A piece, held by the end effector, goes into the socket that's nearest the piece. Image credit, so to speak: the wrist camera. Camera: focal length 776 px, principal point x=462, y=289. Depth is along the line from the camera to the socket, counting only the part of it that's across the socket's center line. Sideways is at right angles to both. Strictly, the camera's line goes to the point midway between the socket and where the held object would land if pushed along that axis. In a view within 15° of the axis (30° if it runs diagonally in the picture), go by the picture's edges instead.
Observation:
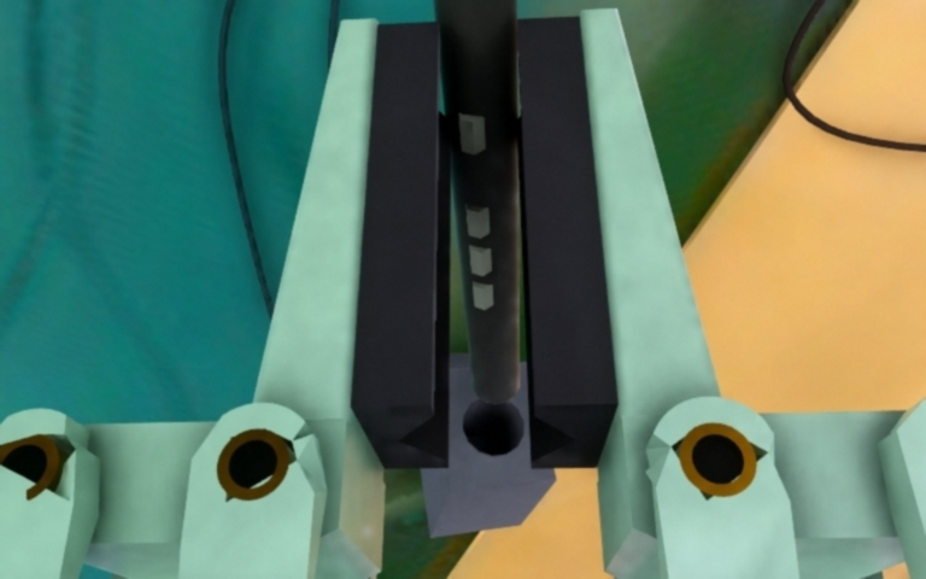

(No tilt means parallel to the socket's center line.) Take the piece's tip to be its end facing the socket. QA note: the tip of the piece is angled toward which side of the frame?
Right

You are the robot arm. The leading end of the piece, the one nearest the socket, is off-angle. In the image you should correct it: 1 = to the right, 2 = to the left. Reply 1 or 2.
2

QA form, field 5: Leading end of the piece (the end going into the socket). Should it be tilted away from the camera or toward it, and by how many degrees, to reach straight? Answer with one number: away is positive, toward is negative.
2°

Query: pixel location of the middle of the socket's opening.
x=493, y=425

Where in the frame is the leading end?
x=496, y=385

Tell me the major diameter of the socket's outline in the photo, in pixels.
63

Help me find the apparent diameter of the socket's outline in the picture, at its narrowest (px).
57

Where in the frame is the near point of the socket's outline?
x=481, y=452

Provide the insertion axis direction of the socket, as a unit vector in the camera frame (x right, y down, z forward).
[-0.14, 0.51, 0.85]

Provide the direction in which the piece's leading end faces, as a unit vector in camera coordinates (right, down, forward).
[0.06, 0.62, 0.79]

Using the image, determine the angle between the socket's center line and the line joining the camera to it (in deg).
23

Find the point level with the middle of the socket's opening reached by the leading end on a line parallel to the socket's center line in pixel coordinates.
x=479, y=424

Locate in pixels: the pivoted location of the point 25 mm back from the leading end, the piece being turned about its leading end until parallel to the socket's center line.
x=519, y=333

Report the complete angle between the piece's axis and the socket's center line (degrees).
14
